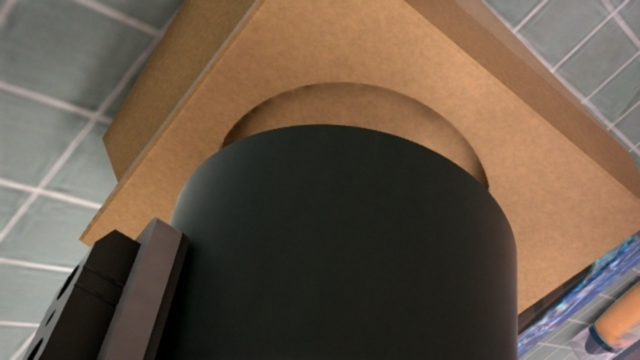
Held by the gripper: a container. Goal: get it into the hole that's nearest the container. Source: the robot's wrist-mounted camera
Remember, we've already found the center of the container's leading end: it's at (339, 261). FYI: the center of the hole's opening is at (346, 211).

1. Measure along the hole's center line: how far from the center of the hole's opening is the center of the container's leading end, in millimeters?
35.9 mm
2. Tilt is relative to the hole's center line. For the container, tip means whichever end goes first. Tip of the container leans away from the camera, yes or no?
No
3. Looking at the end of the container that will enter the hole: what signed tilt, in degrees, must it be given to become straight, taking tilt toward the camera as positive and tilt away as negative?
-9.0°
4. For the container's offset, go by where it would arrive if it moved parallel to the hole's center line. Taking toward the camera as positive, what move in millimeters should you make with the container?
-12.0 mm
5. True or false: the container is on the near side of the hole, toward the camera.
True
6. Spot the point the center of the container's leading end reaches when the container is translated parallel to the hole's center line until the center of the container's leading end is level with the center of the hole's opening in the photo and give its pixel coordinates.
(354, 176)
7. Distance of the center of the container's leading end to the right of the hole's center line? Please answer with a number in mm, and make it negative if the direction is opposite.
0.6
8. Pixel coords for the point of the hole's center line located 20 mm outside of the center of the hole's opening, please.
(338, 257)
